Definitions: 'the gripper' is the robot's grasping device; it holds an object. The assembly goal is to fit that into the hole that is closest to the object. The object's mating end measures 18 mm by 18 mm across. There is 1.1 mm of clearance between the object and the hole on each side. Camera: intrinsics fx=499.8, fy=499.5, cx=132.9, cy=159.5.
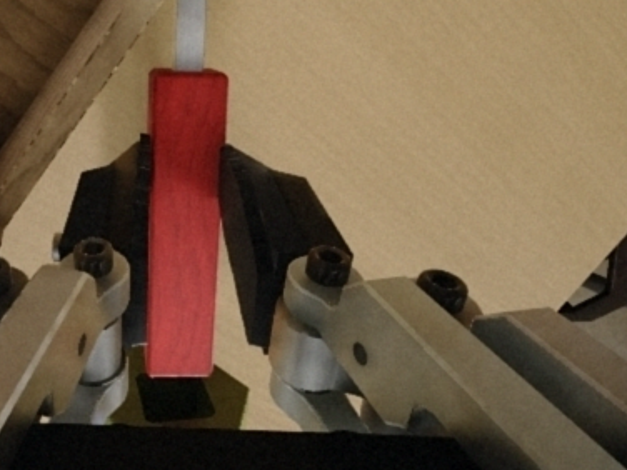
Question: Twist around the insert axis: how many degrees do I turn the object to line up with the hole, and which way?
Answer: 6°, counterclockwise
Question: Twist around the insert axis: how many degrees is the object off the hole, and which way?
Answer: 6°, clockwise
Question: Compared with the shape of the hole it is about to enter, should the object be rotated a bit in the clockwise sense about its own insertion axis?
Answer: No
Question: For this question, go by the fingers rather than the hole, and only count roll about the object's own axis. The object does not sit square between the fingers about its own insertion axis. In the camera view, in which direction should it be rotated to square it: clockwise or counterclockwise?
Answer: Clockwise
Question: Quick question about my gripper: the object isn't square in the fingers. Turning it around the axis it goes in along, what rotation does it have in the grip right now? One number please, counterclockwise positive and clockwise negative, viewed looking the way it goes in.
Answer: 5°
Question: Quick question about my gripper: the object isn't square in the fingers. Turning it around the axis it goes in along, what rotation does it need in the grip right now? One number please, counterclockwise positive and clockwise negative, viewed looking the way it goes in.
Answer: -5°
